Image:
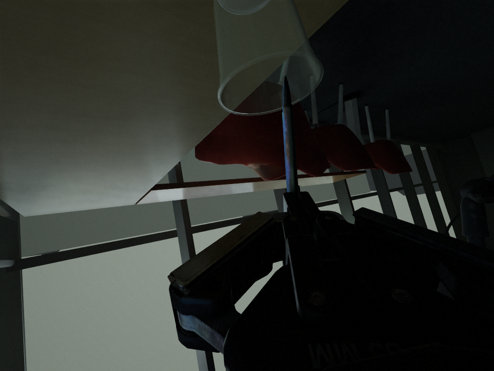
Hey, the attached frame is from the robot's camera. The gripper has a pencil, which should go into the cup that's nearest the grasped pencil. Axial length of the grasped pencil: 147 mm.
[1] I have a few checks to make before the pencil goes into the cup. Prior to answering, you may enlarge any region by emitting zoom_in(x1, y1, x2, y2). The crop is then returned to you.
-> zoom_in(170, 0, 450, 280)
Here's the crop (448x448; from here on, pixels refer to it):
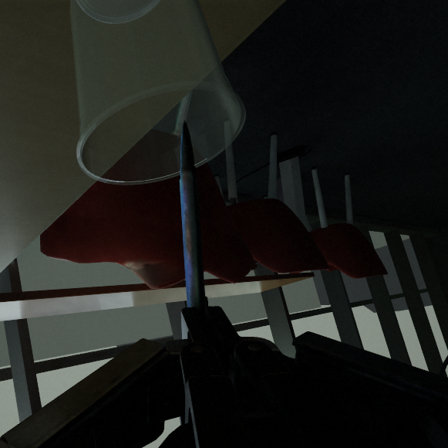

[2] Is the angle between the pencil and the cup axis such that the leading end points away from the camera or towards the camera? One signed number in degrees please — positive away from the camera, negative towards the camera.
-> 0.1

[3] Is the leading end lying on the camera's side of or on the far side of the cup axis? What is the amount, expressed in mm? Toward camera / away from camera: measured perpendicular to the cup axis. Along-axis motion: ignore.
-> Camera's side, 19.5 mm

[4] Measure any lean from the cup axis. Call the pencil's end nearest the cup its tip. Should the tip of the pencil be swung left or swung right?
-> It should be swung left.

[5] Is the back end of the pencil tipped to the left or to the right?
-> left

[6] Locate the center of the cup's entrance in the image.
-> [160, 145]

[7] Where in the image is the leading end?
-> [184, 120]

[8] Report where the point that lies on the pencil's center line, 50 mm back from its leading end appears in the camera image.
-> [190, 216]

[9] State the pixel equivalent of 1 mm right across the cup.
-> 1.8

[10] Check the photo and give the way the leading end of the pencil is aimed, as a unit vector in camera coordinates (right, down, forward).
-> [-0.04, -0.99, 0.11]

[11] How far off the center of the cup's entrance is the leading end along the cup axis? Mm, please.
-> 2.4 mm

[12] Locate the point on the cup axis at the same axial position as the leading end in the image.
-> [161, 148]
